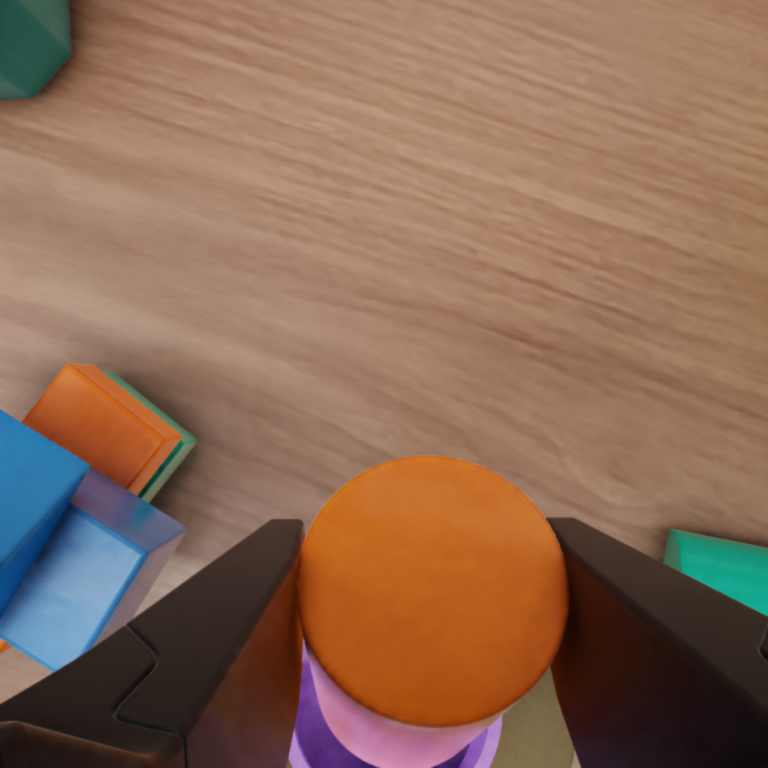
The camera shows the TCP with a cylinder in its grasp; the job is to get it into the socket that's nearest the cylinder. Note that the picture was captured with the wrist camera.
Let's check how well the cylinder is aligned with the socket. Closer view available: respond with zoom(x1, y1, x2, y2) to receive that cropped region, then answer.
zoom(220, 388, 600, 768)
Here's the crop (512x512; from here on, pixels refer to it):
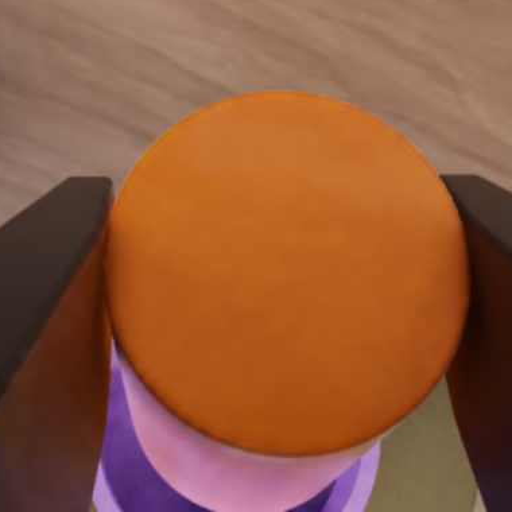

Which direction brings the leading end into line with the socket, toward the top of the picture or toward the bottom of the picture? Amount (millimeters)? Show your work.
Leading end at [247, 388], socket at [231, 428]
Gap along the axis ≈ 5.7 mm
Pushed straight in, it lands at [243, 390]
Its miss has a component of 37.3 px toward the top of the picture
Scale that way ≈ 8.37 px/mm
Offset = 37.3 / 8.37 = 4.5 mm
Final answer: 4.5 mm down

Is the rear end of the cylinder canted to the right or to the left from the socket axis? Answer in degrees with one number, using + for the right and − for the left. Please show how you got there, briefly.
Leading end at [247, 388]
50 mm back along its center line: [278, 289]
If it were straight, that would be at [302, 356]
The difference has a component of 22.5 px to the left
At about 11.76 px/mm, that's 22.5 / 11.76 = 1.9 mm
Its rear end leans asin(1.9 / 50) = 2° that way, so its leading end points to the right
Final answer: -2

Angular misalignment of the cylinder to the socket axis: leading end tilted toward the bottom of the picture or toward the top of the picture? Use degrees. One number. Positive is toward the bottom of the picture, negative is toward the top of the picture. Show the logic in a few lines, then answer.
Leading end at [247, 388]
50 mm back along its center line: [278, 289]
If it were straight, that would be at [302, 356]
The difference has a component of 66.6 px toward the top of the picture
At about 12.22 px/mm, that's 66.6 / 12.22 = 5.5 mm
Its rear end leans asin(5.5 / 50) = 6° that way, so its leading end points toward the bottom of the picture
Final answer: +6

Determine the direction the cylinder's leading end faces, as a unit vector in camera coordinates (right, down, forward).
[-0.03, 0.46, 0.89]

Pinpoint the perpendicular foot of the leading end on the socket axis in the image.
[235, 427]
